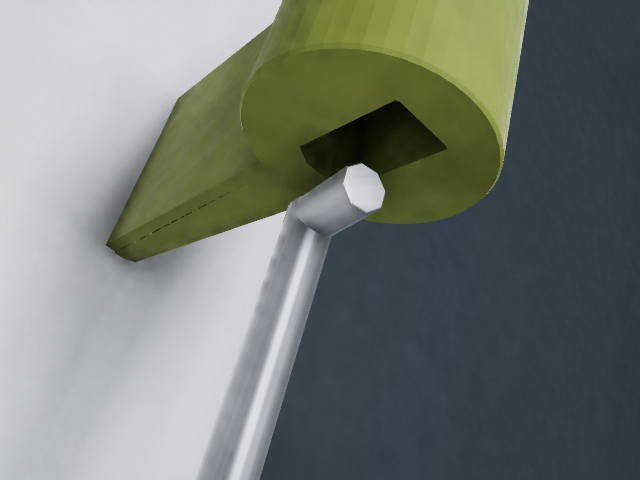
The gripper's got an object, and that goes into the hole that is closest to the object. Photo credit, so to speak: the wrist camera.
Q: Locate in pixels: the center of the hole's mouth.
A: [365, 149]

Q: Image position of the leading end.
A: [335, 189]

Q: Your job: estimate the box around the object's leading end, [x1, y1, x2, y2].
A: [294, 157, 382, 214]

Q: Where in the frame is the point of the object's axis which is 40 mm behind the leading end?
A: [253, 457]

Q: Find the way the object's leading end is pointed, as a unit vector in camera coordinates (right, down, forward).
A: [0.26, -0.83, 0.49]

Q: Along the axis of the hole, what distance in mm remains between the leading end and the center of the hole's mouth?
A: 4.3 mm

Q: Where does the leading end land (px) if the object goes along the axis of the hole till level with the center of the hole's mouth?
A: [342, 166]

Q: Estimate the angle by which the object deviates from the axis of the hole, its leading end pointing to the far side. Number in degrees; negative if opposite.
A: 0

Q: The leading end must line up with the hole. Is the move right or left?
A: right

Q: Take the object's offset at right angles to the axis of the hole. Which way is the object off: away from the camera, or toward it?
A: away

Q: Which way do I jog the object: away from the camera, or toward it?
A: toward

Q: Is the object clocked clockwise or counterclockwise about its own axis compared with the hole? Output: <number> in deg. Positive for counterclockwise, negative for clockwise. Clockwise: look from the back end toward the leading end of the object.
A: 10

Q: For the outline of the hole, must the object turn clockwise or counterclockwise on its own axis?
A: clockwise

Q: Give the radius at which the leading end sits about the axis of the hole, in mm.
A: 6.2 mm
